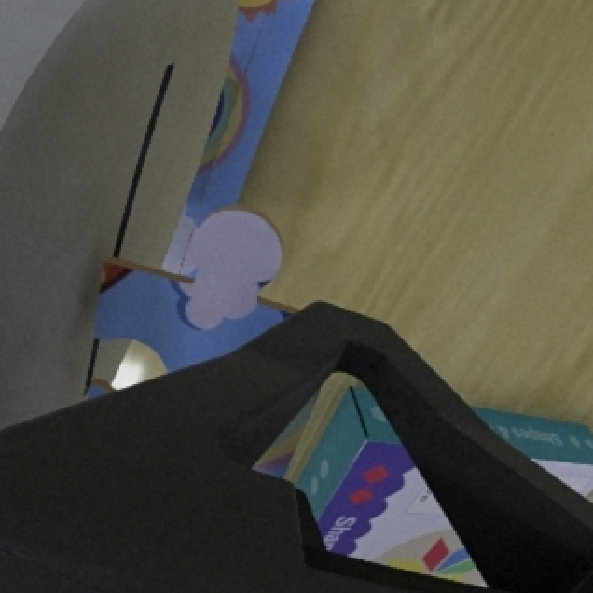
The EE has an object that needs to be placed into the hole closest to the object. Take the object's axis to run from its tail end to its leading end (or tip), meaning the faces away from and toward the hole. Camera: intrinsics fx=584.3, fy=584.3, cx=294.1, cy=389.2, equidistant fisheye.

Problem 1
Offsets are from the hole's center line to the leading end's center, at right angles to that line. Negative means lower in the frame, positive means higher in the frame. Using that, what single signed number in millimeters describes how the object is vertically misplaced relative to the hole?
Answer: -20.1 mm
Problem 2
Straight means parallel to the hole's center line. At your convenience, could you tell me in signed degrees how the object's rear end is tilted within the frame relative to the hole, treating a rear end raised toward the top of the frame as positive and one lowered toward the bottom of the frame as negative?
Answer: +6°
